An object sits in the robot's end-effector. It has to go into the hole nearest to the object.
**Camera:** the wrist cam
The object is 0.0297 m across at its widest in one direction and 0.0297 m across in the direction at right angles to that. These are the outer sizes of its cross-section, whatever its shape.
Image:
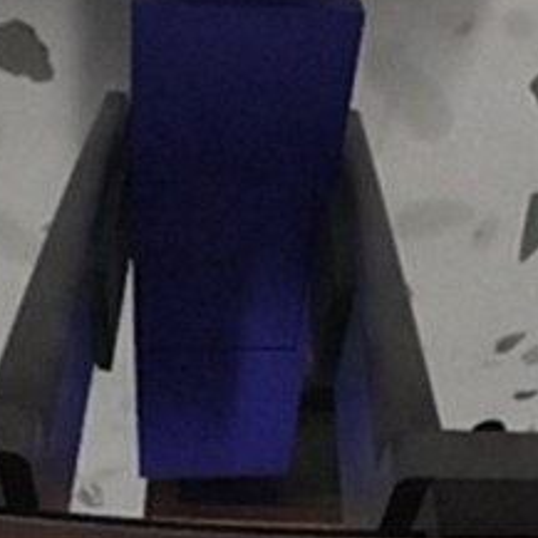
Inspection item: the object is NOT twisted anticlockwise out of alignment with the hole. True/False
False
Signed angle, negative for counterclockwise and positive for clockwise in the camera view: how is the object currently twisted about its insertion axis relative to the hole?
-5.1°
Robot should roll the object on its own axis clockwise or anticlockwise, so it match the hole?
clockwise
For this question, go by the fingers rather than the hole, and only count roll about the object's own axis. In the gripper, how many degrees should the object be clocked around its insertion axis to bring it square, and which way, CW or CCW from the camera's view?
5.6° CW
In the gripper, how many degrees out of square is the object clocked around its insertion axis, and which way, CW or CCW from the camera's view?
5.6° CCW
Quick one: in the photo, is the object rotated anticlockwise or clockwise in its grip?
It's rotated anticlockwise in its grip.
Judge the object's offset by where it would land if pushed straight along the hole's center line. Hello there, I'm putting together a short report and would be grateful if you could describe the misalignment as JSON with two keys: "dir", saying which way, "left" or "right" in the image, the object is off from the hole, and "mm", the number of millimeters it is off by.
{"dir": "left", "mm": 14.4}
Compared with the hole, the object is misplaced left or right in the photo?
Left
